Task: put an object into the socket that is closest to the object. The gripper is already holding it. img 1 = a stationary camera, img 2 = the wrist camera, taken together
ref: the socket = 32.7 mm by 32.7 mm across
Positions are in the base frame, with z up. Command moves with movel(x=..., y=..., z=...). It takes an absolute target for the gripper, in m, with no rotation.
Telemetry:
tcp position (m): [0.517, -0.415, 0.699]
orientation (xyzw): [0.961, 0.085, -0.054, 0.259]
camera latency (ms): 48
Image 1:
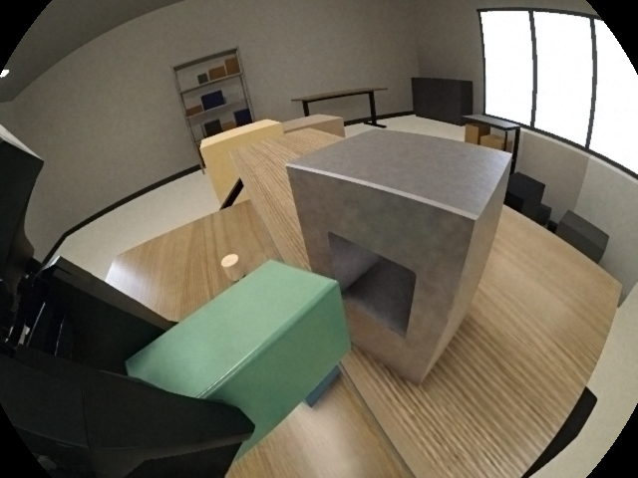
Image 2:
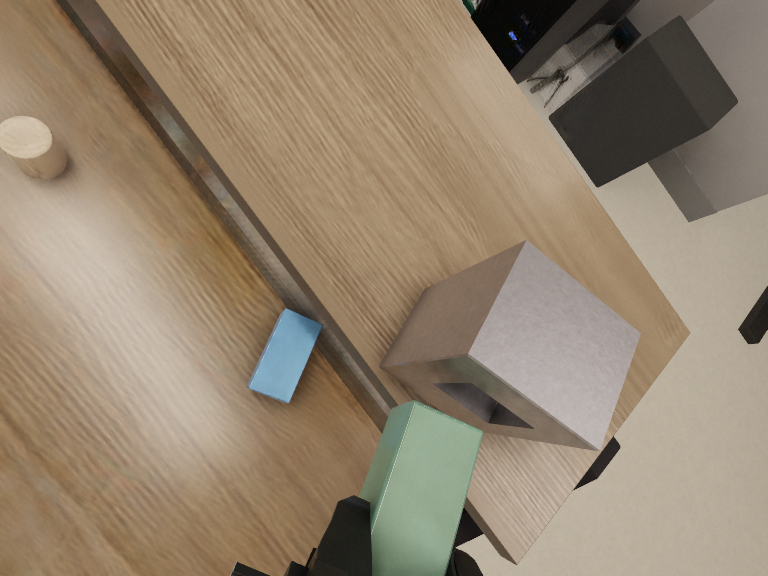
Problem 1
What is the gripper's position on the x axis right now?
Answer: 0.517

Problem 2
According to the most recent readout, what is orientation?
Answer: [0.961, 0.085, -0.054, 0.259]

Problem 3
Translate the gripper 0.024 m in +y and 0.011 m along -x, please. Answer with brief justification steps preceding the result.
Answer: Now at [0.517, -0.415, 0.699]
Move by [-0.011, 0.024, 0.000]
x: 0.517 - 0.011 = 0.506
y: -0.415 + 0.024 = -0.391
z: 0.699 + 0.000 = 0.699
Final answer: movel(x=0.506, y=-0.391, z=0.699)
